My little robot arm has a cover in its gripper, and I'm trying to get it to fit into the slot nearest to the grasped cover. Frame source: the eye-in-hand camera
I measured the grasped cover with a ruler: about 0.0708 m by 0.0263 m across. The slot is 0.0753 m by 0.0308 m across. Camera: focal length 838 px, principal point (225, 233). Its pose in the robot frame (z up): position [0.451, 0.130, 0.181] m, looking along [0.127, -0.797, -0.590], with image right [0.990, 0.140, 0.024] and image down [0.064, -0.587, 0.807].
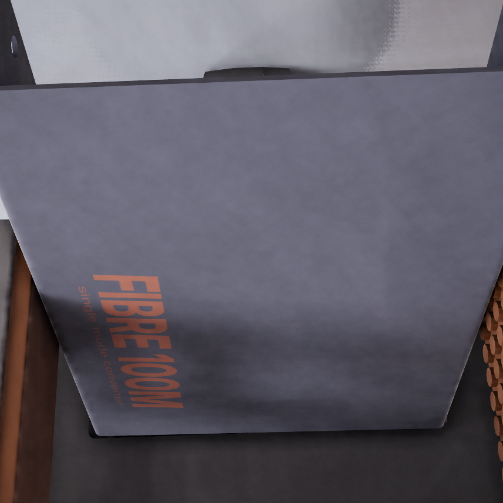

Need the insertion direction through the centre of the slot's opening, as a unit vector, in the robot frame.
[0.17, -0.98, 0.00]
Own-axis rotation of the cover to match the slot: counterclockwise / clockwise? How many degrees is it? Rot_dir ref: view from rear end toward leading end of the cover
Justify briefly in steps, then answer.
Across its leading end, its midline runs from (100, 378) to (434, 369)
Matched to the slot, that would run from (99, 381) to (434, 366)
So it's rolled about 1° clockwise
Final answer: Counterclockwise, 1°
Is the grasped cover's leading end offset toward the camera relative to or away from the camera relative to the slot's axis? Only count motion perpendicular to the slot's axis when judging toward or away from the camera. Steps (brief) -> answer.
Leading end at (266, 374), slot at (263, 365)
Gap along the axis ≈ 5.1 mm
Pushed straight in, it lands at (266, 384)
Its miss has a component of 18.7 px toward the camera
Scale that way ≈ 4.16 px/mm
Offset = 18.7 / 4.16 = 4.5 mm
Final answer: Toward
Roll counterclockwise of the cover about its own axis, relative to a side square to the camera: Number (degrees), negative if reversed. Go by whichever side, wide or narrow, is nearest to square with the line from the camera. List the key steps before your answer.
Across its leading end, its midline runs from (100, 378) to (434, 369)
Square to the camera, that would run from (100, 376) to (435, 371)
So it's rolled about 1° counterclockwise
Final answer: +1
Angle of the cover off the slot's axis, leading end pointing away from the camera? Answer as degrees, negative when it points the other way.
-1
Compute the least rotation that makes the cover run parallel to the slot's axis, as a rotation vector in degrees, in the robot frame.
[1, 0, -1]
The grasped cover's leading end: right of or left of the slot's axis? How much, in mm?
Right, 0.6 mm
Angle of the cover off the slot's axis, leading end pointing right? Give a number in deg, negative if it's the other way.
+1
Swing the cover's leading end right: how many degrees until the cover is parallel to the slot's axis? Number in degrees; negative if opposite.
-1
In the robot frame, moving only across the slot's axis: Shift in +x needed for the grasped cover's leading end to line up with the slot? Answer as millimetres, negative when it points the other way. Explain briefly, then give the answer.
Move right ≈ -0.6 mm, along [0.98, 0.17, 0.06]
Move away from the camera ≈ 4.5 mm, along [0.06, 0.01, -1.00]
x: -0.6 × 0.98 + 4.5 × 0.06 = -0.3 mm
Final answer: -0.3
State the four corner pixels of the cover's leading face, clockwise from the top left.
(105, 325), (425, 316), (445, 428), (94, 436)
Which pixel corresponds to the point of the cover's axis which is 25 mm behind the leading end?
(265, 310)
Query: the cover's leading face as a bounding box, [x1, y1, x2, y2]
[94, 316, 445, 436]
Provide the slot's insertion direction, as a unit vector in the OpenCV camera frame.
[0.03, 0.59, 0.81]
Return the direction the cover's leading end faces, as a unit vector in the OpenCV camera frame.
[0.05, 0.61, 0.79]
